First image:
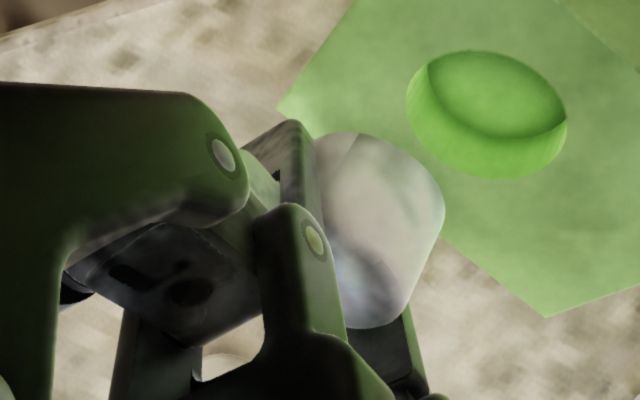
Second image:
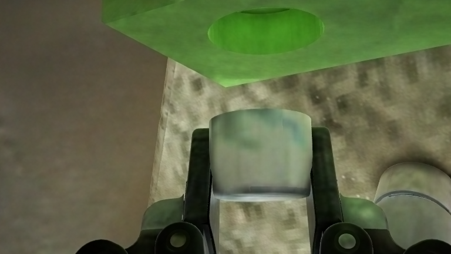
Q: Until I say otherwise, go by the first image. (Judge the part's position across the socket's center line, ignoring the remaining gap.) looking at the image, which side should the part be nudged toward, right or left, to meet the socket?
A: right

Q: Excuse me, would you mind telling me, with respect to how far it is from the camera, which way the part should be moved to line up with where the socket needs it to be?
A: Nearer the camera

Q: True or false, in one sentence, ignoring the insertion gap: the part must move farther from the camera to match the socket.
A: False, it must not move farther from the camera.

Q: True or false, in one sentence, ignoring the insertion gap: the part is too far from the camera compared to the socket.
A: True, it is too far from the camera.
